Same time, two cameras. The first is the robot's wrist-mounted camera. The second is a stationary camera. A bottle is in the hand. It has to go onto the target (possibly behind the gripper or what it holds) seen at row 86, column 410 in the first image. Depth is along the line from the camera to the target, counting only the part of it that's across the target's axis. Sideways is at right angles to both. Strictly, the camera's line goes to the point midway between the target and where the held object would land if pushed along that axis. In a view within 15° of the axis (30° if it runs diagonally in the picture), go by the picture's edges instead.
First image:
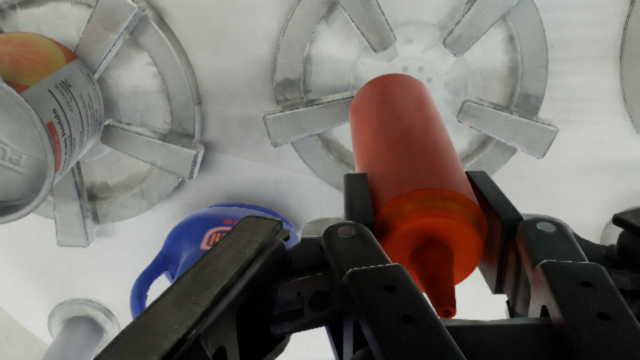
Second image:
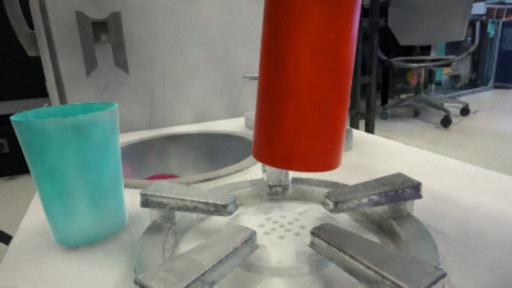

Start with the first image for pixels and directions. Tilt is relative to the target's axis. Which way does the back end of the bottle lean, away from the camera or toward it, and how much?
Away from the camera, 8 degrees.
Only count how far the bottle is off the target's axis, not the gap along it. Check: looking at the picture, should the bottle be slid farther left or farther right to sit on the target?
Farther right
